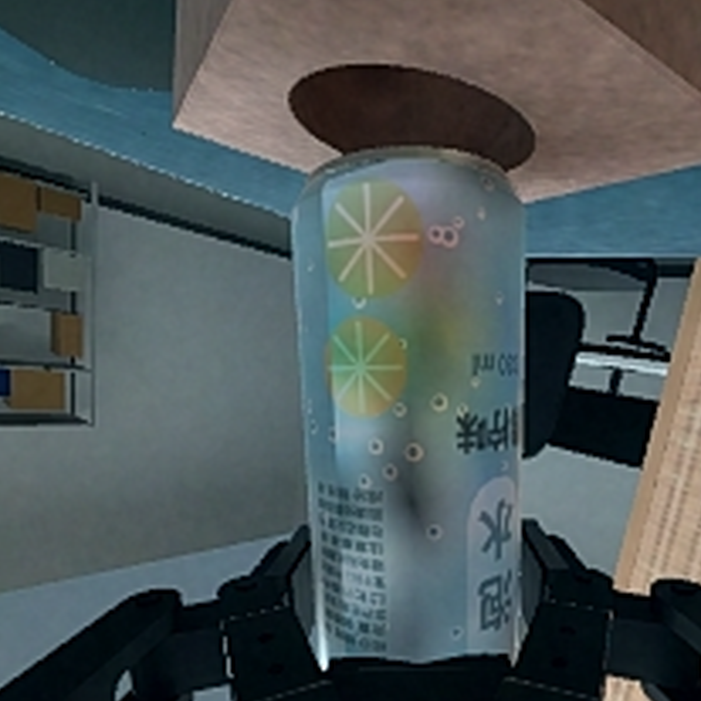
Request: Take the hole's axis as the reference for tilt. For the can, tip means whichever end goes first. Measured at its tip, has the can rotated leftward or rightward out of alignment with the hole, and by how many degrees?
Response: Leftward, 9.2°

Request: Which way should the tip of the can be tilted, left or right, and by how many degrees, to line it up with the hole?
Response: Right, 9.2 degrees

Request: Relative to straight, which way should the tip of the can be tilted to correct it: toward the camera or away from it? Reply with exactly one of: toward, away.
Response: toward

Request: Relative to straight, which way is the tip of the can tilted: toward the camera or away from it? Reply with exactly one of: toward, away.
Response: away

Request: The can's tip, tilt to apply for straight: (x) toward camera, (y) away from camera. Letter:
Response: x
